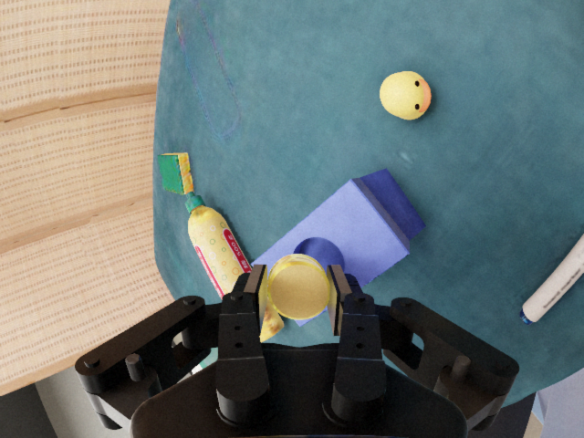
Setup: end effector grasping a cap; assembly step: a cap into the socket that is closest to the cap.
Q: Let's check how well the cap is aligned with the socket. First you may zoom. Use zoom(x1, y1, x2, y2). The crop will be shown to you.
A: zoom(230, 190, 370, 330)
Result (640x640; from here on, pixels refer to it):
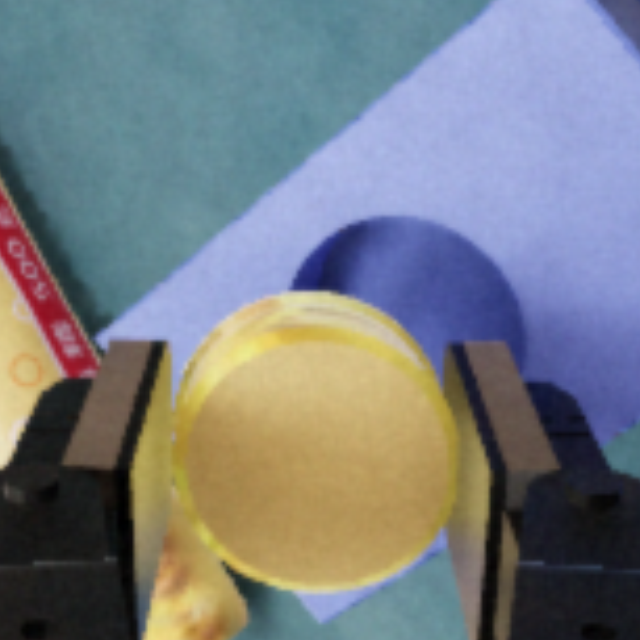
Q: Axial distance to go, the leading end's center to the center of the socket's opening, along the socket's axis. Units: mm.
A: 25 mm
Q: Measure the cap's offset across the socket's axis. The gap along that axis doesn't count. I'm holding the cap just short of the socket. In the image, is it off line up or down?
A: down
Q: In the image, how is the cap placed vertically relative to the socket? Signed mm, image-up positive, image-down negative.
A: -4 mm
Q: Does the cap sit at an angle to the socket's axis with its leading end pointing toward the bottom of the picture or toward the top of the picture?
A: Down
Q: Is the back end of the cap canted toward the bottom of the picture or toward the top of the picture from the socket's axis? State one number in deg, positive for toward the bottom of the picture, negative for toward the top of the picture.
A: -9
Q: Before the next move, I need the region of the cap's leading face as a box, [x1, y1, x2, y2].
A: [174, 290, 442, 543]
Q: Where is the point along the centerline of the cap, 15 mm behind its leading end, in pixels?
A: [311, 449]
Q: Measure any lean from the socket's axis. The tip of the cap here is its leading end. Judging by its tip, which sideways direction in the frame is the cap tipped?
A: Left
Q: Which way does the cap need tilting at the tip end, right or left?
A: Right
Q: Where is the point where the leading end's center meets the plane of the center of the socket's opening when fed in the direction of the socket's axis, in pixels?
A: [370, 360]
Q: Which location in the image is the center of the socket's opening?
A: [402, 336]
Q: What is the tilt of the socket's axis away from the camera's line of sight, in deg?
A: 24
